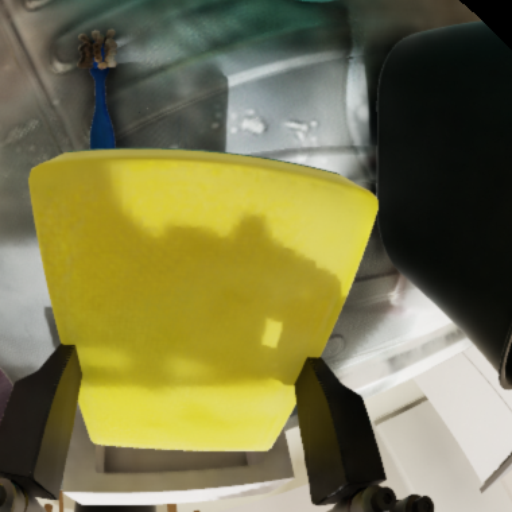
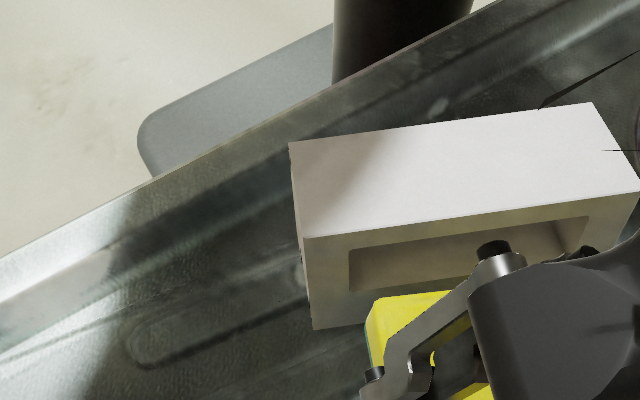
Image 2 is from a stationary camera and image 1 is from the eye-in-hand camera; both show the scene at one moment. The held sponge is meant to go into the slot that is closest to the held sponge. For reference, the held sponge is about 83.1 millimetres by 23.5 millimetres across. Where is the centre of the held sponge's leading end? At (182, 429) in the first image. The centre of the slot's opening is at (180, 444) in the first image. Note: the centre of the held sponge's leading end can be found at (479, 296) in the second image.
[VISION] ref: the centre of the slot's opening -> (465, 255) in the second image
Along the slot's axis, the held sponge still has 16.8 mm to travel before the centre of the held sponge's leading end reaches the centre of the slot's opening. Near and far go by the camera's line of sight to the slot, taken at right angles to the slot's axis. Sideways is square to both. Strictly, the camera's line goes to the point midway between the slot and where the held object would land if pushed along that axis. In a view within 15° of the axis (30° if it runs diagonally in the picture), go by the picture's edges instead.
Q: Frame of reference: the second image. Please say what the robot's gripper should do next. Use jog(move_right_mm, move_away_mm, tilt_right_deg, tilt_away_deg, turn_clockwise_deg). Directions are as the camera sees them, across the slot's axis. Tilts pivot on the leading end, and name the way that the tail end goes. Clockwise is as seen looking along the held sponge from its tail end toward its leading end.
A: jog(0.3, -1.9, 3, -10, -6)
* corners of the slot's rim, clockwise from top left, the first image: (96, 421), (256, 414), (265, 463), (94, 473)
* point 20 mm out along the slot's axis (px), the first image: (183, 431)
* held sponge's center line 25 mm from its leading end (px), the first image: (185, 397)
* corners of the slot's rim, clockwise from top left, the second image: (348, 249), (591, 214), (570, 259), (349, 292)
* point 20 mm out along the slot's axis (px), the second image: (482, 301)
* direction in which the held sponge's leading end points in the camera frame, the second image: [-0.15, -0.86, 0.48]
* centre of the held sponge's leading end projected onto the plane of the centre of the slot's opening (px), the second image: (465, 257)
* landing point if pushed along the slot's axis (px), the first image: (179, 441)
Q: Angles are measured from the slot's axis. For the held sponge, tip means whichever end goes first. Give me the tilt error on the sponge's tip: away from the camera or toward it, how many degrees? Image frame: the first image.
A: Toward the camera, 10°
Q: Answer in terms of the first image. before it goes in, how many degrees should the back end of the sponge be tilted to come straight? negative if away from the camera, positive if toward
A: +10°
